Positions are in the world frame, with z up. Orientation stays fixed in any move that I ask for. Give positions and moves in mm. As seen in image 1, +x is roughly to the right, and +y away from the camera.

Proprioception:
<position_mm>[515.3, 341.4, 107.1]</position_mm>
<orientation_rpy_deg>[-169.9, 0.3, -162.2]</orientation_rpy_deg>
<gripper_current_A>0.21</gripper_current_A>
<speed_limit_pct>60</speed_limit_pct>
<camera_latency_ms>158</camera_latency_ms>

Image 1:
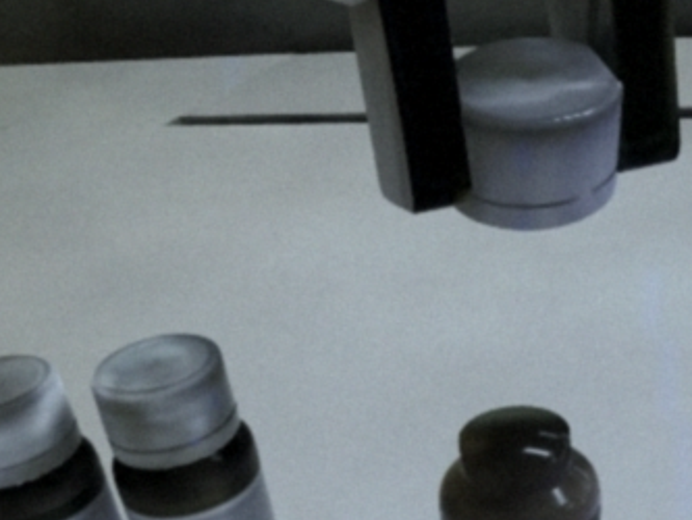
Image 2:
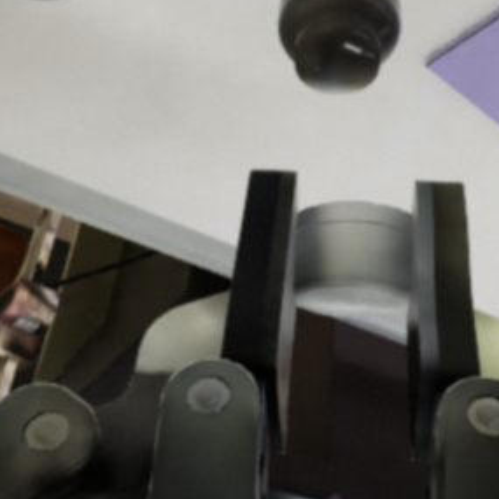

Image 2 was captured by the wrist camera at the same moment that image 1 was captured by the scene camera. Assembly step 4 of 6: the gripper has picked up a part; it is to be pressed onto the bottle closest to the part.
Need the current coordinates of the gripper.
[515.3, 341.4, 107.1]
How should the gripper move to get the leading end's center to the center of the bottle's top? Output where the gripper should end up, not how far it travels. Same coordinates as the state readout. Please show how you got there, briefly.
Now at [515.3, 341.4, 107.1]
Move by [-4.5, -1.0, -36.1]
x: 515.3 - 4.5 = 510.8
y: 341.4 - 1.0 = 340.4
z: 107.1 - 36.1 = 71.0
=> [510.8, 340.4, 71.0]
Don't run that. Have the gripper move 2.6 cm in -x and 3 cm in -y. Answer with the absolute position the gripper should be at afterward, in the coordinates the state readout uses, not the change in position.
[489.3, 311.4, 107.1]
